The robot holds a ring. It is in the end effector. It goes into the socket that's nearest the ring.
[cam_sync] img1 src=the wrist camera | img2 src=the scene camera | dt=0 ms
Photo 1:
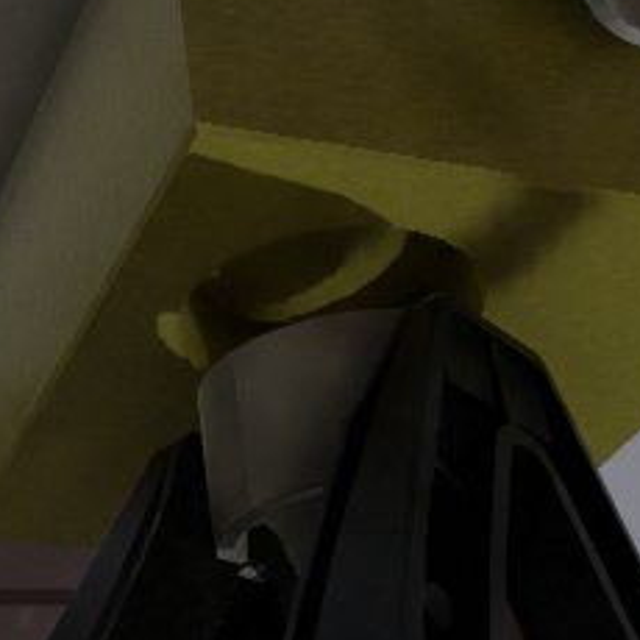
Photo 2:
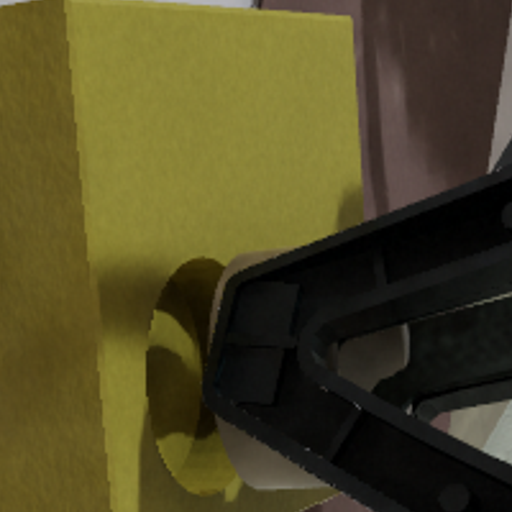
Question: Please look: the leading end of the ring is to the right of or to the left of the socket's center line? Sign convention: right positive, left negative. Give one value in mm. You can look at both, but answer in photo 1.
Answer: 1
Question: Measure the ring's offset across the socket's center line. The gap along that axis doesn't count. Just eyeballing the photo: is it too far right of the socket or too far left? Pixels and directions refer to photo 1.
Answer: It's too far right.
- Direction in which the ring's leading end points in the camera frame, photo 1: [-0.12, -0.86, 0.49]
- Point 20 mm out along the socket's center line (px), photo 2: x=377, y=372
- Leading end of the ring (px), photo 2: x=256, y=371
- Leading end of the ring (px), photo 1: x=353, y=380
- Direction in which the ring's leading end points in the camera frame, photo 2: [-0.86, 0.03, 0.51]
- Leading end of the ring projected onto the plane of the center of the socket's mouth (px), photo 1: x=341, y=312
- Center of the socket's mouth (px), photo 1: x=331, y=317
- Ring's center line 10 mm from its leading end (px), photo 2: x=346, y=363
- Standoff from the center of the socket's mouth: 7 mm
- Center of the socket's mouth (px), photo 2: x=206, y=376
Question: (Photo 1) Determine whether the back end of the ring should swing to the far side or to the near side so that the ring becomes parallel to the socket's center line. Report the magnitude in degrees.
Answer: 6° to the near side
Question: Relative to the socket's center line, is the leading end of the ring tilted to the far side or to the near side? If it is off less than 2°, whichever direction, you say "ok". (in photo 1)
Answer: Near side
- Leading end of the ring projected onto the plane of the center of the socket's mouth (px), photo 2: x=203, y=372
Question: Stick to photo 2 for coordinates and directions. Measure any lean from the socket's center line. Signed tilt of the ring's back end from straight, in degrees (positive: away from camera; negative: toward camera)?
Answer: +5°
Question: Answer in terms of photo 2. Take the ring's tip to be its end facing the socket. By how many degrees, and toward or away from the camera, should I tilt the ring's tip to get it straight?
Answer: 5 degrees, away from the camera.
